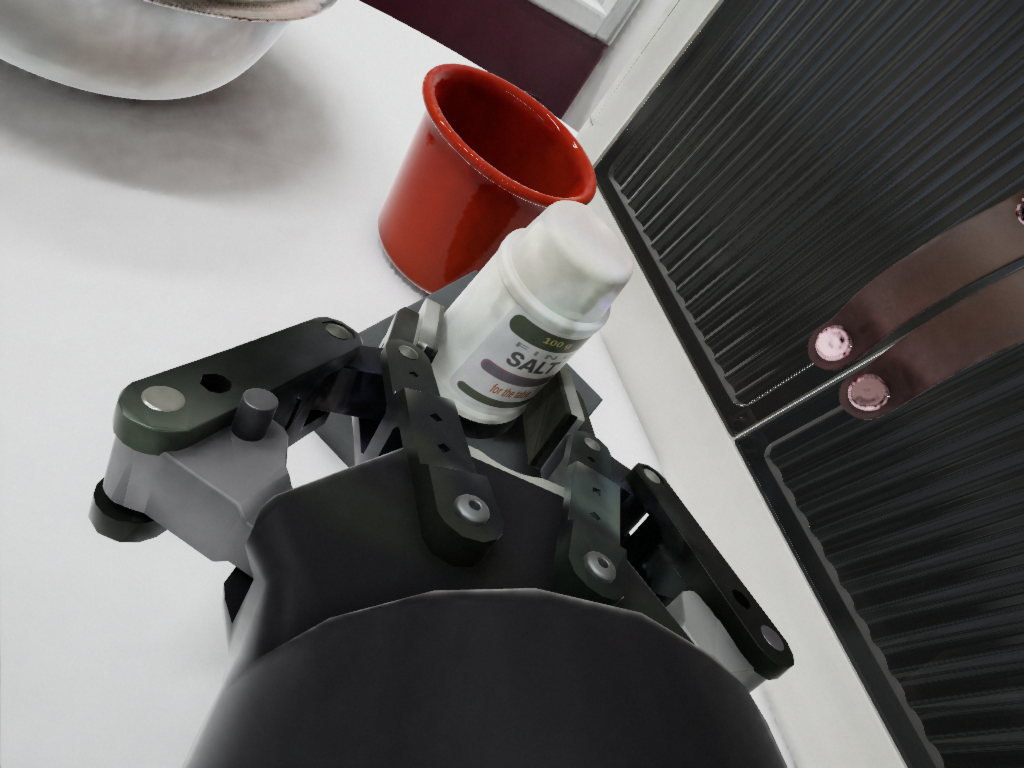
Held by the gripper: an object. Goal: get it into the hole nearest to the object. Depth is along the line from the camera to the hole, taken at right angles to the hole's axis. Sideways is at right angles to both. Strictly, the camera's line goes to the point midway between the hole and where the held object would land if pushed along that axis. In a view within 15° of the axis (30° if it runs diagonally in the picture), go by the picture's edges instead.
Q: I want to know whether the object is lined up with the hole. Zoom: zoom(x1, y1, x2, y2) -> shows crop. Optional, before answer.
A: zoom(250, 130, 610, 490)
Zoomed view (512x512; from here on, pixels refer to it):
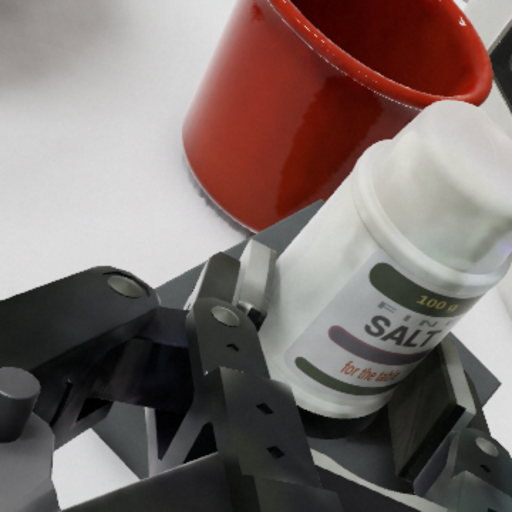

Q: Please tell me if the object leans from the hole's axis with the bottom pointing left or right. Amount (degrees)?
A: Left, 0.5°

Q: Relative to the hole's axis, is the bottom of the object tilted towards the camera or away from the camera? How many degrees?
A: Away, 0.5°

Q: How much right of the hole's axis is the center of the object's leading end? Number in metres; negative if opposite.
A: -0.0006

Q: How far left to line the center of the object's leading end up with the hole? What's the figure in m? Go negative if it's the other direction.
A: -0.0006

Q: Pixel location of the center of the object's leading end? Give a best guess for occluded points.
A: (321, 341)

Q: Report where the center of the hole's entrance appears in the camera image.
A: (308, 360)

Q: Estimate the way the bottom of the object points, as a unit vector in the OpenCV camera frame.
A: [-0.51, 0.52, 0.68]

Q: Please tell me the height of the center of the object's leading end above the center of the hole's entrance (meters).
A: 0.0083 m

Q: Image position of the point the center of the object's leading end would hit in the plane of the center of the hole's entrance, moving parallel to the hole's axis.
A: (306, 358)
